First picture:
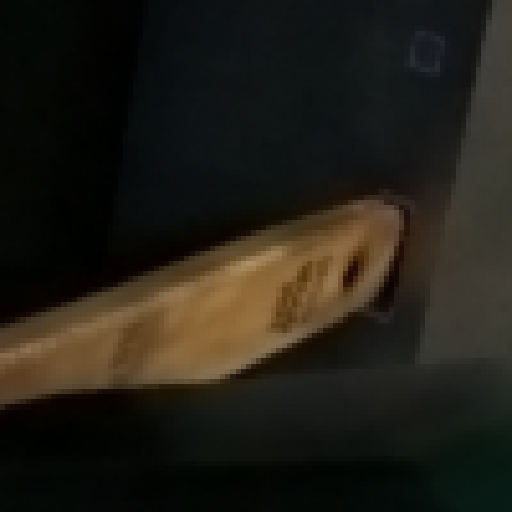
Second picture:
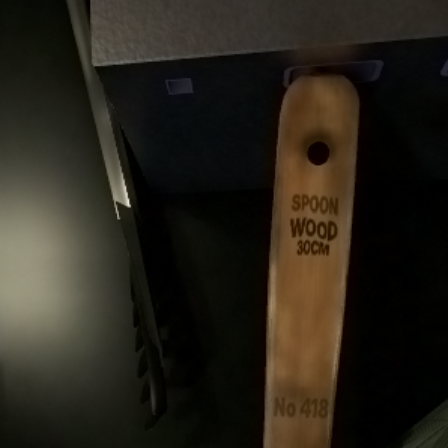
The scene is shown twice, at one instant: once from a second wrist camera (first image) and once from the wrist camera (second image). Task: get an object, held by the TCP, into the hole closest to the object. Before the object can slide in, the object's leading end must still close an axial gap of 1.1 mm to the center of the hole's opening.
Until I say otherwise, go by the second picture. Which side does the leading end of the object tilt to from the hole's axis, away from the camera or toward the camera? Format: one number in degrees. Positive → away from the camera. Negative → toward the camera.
+12
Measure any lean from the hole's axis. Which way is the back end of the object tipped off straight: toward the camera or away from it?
The back end is tipped toward the camera.
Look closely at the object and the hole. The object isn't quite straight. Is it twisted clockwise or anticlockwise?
clockwise
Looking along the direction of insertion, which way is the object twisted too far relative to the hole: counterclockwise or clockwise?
clockwise
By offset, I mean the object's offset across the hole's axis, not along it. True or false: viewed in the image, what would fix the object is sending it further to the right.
True
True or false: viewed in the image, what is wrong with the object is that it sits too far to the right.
False
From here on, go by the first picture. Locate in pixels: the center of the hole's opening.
(384, 256)
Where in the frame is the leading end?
(383, 244)
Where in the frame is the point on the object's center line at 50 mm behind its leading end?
(252, 300)
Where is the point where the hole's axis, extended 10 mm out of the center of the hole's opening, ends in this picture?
(353, 264)
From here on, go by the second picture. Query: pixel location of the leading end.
(320, 80)
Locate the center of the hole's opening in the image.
(331, 74)
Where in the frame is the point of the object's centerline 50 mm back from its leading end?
(308, 267)
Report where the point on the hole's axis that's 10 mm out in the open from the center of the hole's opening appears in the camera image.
(328, 117)
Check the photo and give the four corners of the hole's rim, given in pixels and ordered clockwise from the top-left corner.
(290, 68), (378, 61), (371, 80), (288, 86)
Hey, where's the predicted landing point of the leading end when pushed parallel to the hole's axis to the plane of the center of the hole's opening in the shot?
(321, 75)
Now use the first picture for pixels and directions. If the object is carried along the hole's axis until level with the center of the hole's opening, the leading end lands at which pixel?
(386, 243)
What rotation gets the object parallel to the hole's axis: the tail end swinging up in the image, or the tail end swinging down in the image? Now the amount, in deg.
up, 5 degrees
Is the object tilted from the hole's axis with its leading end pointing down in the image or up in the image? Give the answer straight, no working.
up
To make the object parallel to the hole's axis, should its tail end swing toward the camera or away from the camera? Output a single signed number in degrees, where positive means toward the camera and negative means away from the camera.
-11
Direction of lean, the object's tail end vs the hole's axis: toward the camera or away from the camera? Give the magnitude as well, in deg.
toward, 11 degrees
